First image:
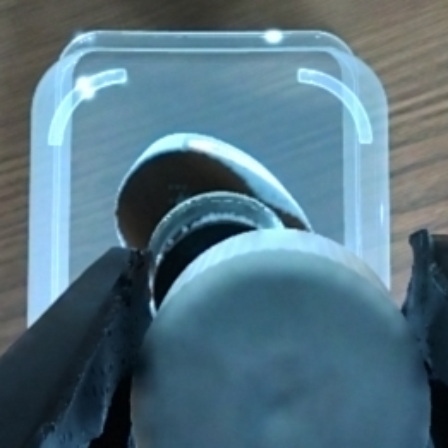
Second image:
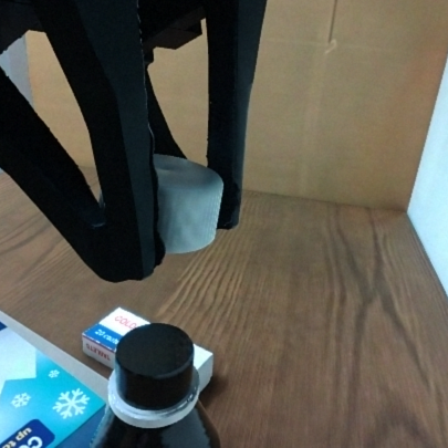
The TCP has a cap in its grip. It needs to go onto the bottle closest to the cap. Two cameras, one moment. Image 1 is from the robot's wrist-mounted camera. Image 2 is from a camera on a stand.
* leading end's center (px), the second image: (157, 226)
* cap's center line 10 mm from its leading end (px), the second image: (162, 190)
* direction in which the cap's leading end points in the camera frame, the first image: [0.03, 0.11, 0.99]
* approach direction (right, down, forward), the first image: [-0.06, 0.05, 1.00]
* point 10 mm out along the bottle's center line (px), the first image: (224, 309)
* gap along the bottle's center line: 46.2 mm
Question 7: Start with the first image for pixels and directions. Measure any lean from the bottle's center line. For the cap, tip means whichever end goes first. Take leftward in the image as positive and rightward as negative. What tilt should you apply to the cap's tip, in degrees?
5°
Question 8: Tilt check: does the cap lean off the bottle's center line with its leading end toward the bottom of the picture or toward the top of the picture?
down
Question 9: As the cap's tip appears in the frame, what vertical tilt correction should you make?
Tip tilted up
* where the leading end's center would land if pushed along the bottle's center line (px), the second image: (155, 363)
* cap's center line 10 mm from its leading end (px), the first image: (279, 388)
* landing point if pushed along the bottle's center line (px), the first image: (253, 264)
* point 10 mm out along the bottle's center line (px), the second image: (155, 321)
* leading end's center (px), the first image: (279, 360)
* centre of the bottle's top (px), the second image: (155, 346)
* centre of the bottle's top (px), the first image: (223, 292)
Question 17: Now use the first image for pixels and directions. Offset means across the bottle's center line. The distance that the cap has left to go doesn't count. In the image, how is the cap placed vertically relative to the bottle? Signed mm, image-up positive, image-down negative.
+4.8 mm
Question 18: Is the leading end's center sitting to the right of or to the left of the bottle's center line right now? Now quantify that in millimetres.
5.4 mm right
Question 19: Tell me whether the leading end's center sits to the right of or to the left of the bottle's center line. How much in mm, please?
5.4 mm right
